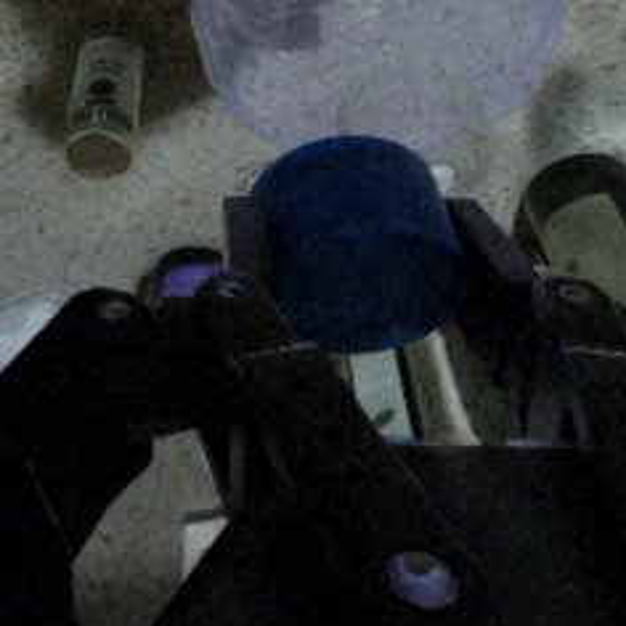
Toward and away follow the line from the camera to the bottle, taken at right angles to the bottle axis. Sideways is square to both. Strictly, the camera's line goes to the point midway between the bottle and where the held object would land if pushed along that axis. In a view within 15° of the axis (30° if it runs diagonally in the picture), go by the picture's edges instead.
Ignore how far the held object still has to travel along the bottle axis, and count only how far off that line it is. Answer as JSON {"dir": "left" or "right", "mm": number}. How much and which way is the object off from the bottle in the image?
{"dir": "left", "mm": 19.9}

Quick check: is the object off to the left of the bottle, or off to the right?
It's off to the left.

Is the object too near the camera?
Yes
